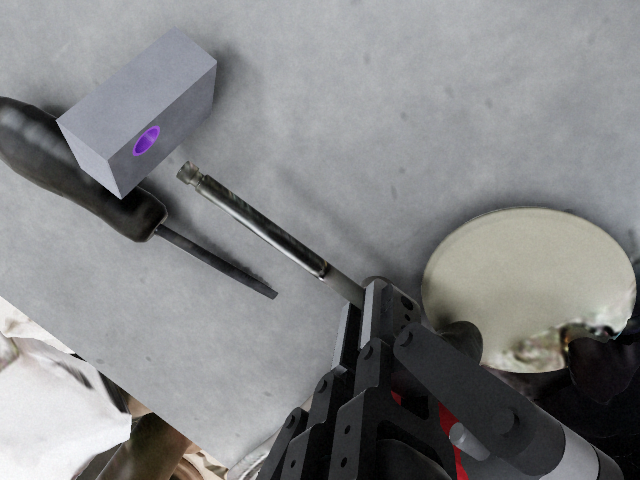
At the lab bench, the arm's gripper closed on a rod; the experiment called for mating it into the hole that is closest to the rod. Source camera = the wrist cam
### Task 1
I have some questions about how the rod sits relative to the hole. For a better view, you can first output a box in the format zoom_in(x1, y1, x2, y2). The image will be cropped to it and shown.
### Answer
zoom_in(110, 60, 290, 240)
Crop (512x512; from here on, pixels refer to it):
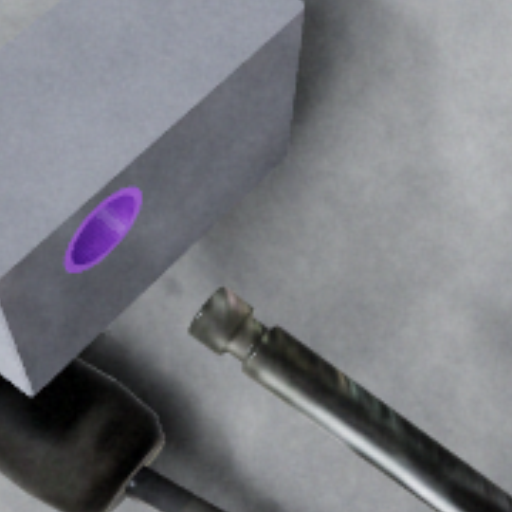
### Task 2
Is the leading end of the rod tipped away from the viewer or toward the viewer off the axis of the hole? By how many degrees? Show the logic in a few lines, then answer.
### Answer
If it were straight, the rod would be seen about 75° from end-on
It's seen about 82° from end-on
Its tail end leans 82 - 75 = 7° away from the viewer, so its leading end points toward the viewer
Answer: toward, 7°
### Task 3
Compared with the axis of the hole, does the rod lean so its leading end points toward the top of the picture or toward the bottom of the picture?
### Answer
down
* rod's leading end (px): [205, 308]
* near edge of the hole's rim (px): [90, 219]
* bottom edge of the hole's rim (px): [74, 264]
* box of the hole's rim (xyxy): [71, 194, 135, 265]
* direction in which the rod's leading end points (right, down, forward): [-0.79, -0.58, -0.20]
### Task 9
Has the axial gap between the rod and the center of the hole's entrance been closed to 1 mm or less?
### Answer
no
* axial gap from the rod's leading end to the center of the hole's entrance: 16.5 mm
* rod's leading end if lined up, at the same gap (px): [204, 311]
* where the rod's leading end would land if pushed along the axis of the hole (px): [104, 227]
